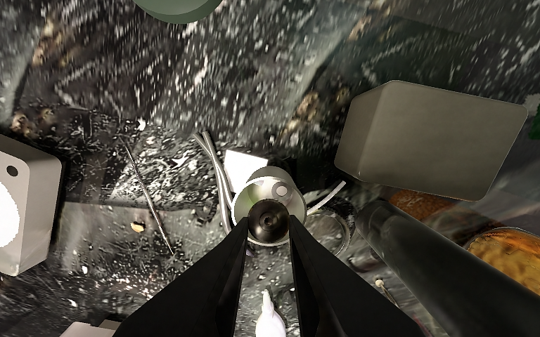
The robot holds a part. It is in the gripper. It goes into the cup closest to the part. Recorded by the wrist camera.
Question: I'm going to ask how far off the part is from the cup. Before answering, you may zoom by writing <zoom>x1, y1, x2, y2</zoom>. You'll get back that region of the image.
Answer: <zoom>200, 140, 340, 280</zoom>
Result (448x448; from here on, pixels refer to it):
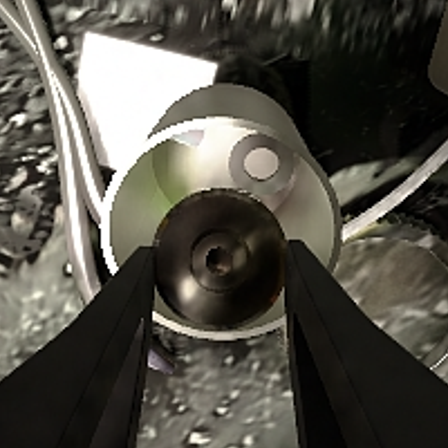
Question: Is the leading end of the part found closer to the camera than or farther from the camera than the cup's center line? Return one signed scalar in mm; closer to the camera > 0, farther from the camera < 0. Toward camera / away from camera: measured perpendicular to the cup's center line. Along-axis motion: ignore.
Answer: -0.5
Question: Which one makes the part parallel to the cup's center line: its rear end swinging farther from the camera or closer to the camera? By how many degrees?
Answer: farther, 19.4°
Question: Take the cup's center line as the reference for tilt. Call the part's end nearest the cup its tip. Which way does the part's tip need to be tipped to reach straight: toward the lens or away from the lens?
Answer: Toward the lens, by 19.4°.
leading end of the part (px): (219, 254)
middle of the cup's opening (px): (220, 234)
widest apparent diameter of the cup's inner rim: 225 px
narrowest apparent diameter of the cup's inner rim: 206 px
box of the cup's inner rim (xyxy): [109, 125, 333, 332]
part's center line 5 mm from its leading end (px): (219, 259)
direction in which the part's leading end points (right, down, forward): [0.00, 0.12, 0.99]
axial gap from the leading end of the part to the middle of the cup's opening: 8.8 mm
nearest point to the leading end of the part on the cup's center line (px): (219, 253)
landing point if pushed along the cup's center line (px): (220, 236)
